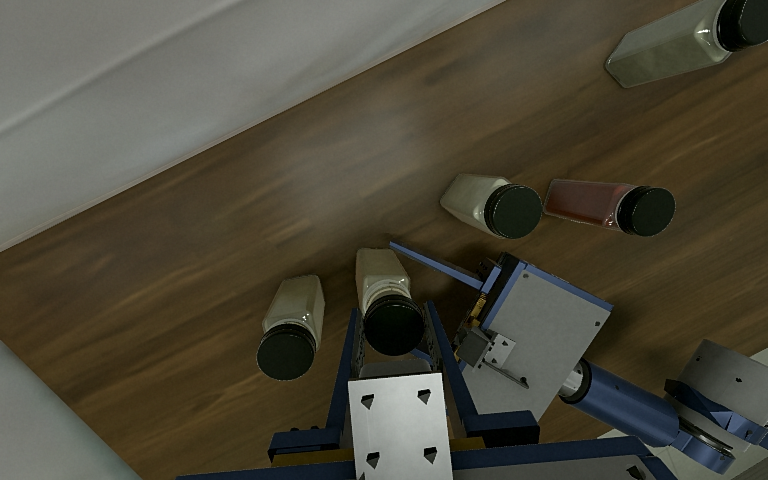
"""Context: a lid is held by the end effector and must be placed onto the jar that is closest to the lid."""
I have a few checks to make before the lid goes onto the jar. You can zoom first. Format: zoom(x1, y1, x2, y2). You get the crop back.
zoom(350, 270, 450, 370)
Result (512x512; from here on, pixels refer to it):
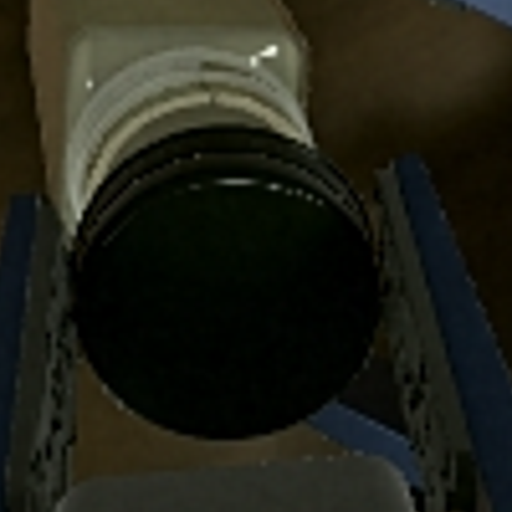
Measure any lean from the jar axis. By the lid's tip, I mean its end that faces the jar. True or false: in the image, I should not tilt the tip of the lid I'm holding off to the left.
False
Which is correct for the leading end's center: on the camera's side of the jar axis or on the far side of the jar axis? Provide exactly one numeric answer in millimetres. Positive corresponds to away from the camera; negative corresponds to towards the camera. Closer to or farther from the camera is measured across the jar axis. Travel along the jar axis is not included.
-1
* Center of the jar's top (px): (202, 203)
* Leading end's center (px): (223, 260)
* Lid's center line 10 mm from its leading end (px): (227, 301)
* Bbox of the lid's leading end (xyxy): [71, 122, 373, 391]
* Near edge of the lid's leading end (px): (178, 128)
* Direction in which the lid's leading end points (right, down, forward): [-0.02, -0.27, 0.96]
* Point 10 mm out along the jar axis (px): (214, 237)
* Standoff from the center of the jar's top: 17 mm
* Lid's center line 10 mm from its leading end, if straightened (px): (236, 300)
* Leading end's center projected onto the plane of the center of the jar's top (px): (202, 199)
